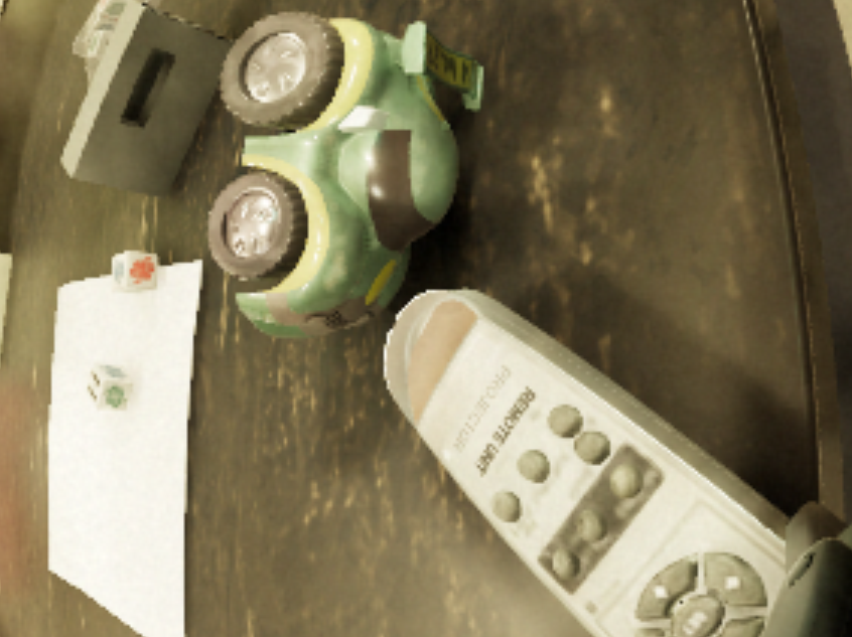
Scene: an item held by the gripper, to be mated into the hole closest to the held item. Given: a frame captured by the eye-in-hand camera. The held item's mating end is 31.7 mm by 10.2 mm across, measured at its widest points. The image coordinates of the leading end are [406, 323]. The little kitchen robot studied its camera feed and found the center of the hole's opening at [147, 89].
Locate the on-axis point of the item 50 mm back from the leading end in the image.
[562, 461]
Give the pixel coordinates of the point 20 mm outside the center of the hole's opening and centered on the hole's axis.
[162, 102]
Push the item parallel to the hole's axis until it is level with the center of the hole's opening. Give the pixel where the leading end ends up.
[152, 94]
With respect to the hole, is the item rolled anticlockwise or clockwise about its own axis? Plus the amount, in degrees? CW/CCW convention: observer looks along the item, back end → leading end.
anticlockwise, 10°
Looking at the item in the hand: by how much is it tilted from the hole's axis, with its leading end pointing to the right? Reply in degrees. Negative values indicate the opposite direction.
-4
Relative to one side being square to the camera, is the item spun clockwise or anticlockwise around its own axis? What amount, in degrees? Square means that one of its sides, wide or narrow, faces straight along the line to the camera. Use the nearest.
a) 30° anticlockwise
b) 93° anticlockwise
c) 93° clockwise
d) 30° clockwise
a
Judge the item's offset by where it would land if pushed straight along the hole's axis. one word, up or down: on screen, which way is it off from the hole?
down
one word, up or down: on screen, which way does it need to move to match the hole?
up
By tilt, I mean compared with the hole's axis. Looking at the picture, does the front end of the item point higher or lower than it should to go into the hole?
higher
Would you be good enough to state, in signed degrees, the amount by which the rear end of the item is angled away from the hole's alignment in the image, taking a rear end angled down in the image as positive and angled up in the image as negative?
+7°
